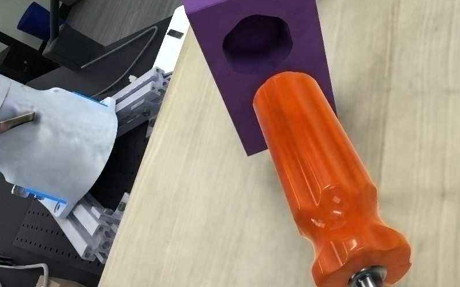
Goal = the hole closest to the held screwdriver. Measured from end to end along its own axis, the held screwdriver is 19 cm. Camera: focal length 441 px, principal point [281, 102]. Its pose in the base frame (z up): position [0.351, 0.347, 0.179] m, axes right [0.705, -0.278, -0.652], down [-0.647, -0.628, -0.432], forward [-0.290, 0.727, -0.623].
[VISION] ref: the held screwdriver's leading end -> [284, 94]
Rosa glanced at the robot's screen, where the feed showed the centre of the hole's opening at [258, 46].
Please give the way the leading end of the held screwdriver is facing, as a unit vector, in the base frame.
[0.00, 1.00, -0.01]
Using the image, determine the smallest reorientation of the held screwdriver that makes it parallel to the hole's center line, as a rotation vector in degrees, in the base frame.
[1, 0, 0]
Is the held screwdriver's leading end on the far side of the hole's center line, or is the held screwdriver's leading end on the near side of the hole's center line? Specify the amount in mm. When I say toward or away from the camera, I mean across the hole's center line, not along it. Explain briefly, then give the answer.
Leading end at [284, 94], hole at [258, 46]
Gap along the axis ≈ 24.4 mm
Pushed straight in, it lands at [269, 62]
Its miss has a component of 19.0 px to the far side
Scale that way ≈ 1.76 px/mm
Offset = 19.0 / 1.76 = 10.8 mm
Answer: 10.8 mm to the far side
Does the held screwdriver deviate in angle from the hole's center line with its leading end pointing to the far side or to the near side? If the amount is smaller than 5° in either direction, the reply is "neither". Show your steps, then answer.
If it were straight, the held screwdriver would be seen about 43° from end-on
It's seen about 42° from end-on
Its tail end leans 43 - 42 = 1° to the near side, so its leading end points to the far side
Answer: neither
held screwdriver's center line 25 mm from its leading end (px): [302, 134]
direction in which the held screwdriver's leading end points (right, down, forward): [-0.27, -0.62, 0.74]
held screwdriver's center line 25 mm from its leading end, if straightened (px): [302, 134]
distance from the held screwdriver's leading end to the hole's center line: 10.9 mm
